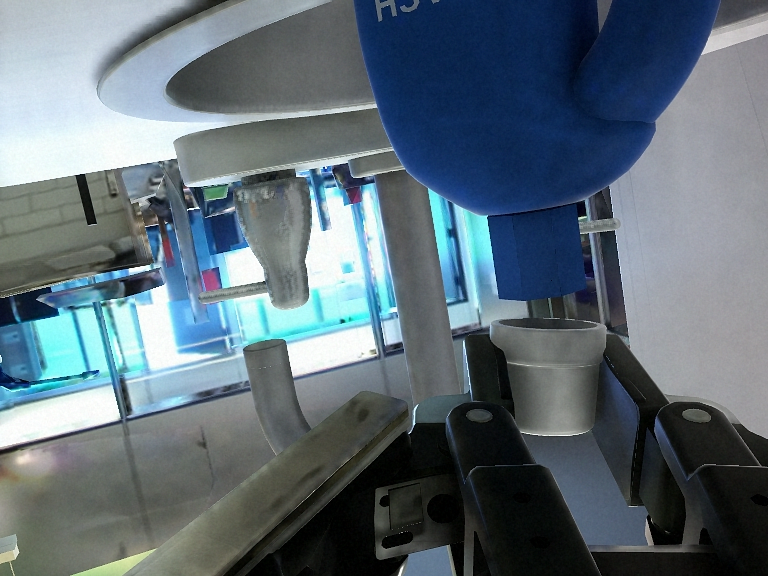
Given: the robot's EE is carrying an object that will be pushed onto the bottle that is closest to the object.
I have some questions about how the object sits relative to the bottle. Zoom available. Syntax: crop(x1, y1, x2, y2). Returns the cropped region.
crop(440, 220, 690, 470)
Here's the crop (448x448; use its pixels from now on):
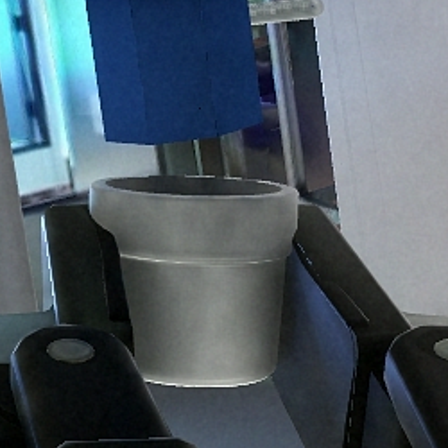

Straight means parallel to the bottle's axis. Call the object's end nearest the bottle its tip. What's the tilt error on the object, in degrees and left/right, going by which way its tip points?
9.4° right

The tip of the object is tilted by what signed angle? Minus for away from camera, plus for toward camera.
-6.8°

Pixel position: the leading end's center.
[192, 185]

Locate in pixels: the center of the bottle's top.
[183, 126]

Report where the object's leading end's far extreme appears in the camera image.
[188, 175]

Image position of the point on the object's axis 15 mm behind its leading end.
[189, 304]

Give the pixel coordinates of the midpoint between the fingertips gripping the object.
[176, 267]

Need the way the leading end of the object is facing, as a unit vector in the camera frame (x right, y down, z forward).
[0.01, -1.00, -0.06]

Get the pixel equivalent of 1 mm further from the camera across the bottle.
1.5

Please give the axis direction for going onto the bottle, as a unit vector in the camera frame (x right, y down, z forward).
[-0.17, -0.97, -0.15]

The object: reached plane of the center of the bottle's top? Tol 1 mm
No

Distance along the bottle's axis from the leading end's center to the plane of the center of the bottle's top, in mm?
7.5 mm

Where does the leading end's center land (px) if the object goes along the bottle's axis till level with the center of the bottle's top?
[183, 126]

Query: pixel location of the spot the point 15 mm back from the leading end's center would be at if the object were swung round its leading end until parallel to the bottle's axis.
[208, 300]

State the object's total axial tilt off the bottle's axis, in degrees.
11.5

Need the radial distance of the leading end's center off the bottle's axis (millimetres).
0.1
